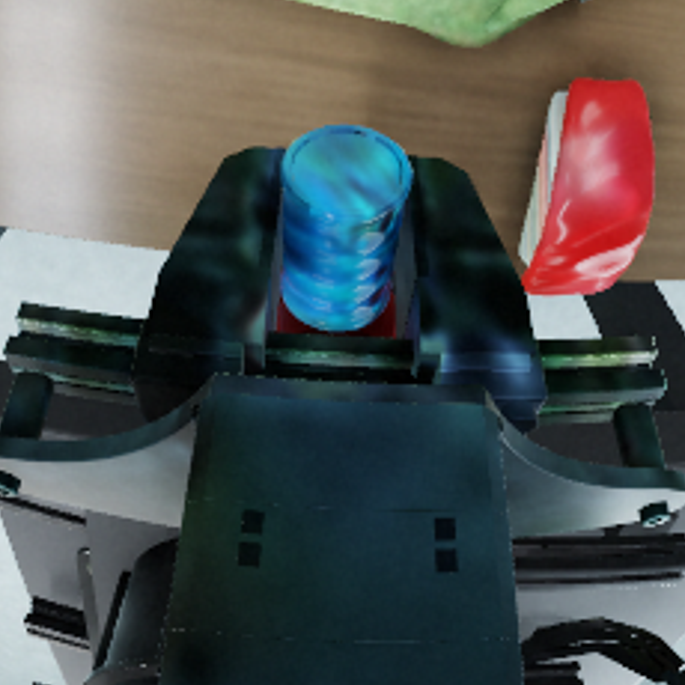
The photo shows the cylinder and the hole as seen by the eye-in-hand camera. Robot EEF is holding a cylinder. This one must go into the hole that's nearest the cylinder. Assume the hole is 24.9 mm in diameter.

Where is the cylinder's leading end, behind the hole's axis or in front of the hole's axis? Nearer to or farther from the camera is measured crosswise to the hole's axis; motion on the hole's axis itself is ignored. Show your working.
Leading end at (335, 287), hole at (341, 318)
Gap along the axis ≈ 1.4 mm
Pushed straight in, it lands at (335, 290)
Its miss has a component of 27.1 px away from the viewer
Scale that way ≈ 4.0 px/mm
Offset = 27.1 / 4.0 = 6.8 mm
Final answer: Behind
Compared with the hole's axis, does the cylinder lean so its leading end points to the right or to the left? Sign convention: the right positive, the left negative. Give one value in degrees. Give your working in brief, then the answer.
Leading end at (335, 287)
30 mm back along its center line: (345, 187)
If it were straight, that would be at (346, 185)
The difference has a component of 1.2 px to the left
At about 5.77 px/mm, that's 1.2 / 5.77 = 0.2 mm
Its rear end leans asin(0.2 / 30) = 0° that way
Final answer: 0
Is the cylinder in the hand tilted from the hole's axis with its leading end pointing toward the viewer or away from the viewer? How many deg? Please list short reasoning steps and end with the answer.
If it were straight, the cylinder would be seen about 36° from end-on
It's seen about 35° from end-on
Its rear end leans 36 - 35 = 1° toward the viewer, so its leading end points away from the viewer
Final answer: Away, 1°
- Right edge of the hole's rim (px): (404, 325)
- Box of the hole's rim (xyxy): [278, 269, 404, 372]
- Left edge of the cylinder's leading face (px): (281, 280)
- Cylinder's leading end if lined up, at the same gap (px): (342, 315)
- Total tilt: 1°
